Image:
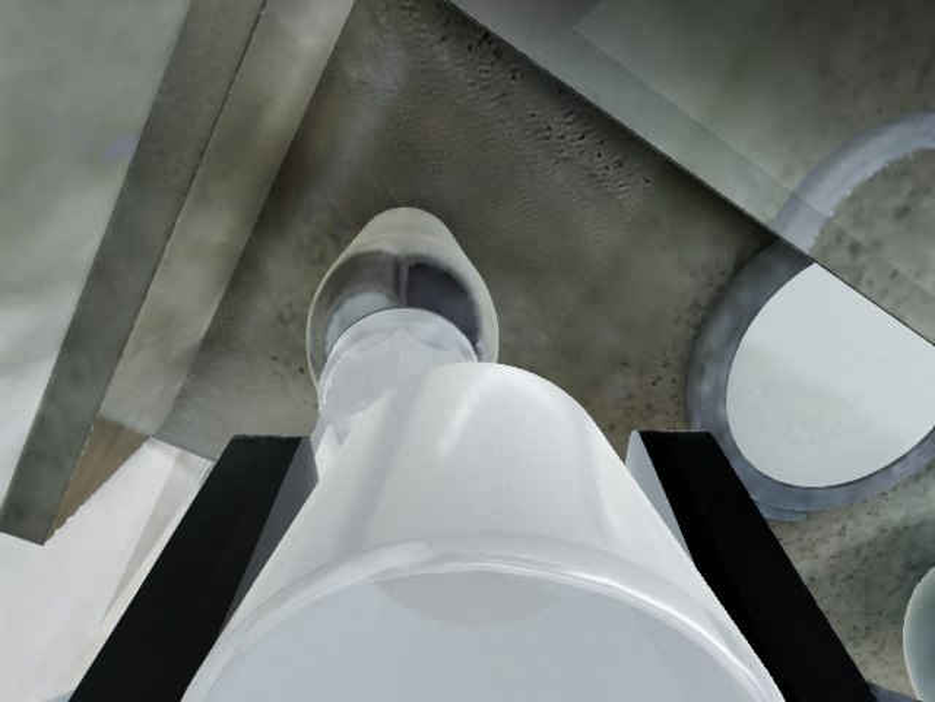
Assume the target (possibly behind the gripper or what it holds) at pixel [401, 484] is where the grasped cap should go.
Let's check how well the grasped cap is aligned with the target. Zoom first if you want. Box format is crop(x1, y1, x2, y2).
crop(260, 142, 820, 702)
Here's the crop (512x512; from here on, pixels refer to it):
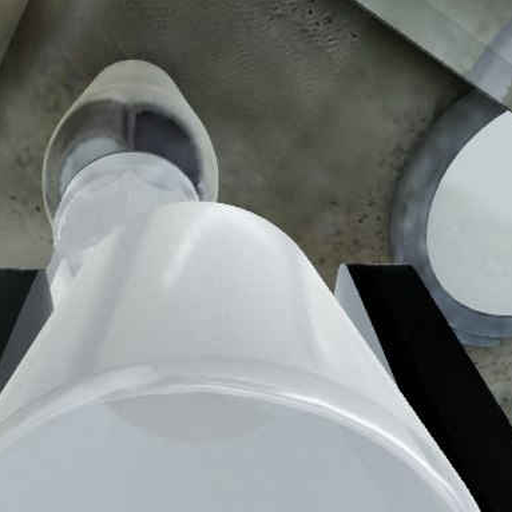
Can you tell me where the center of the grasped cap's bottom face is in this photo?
(196, 330)
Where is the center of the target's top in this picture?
(129, 312)
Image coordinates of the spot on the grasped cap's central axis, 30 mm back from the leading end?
(198, 502)
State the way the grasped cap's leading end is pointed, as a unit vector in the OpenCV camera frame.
[0.01, -0.15, 0.99]
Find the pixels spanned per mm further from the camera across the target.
5.6
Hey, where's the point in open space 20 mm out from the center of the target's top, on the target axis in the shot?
(127, 407)
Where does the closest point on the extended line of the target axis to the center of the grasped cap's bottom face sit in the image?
(128, 352)
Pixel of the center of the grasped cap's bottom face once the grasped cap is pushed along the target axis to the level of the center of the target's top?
(189, 293)
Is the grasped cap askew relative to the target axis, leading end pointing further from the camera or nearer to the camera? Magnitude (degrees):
Further, 10 degrees
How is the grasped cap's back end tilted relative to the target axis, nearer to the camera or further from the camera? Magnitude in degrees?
Nearer, 10 degrees
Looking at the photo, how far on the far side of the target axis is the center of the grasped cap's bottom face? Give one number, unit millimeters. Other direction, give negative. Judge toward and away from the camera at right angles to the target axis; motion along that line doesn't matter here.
-2
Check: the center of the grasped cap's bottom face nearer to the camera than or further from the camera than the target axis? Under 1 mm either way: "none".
Nearer
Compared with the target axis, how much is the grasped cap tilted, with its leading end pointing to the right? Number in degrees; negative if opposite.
6
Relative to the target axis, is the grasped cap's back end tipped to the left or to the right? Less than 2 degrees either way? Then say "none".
Left
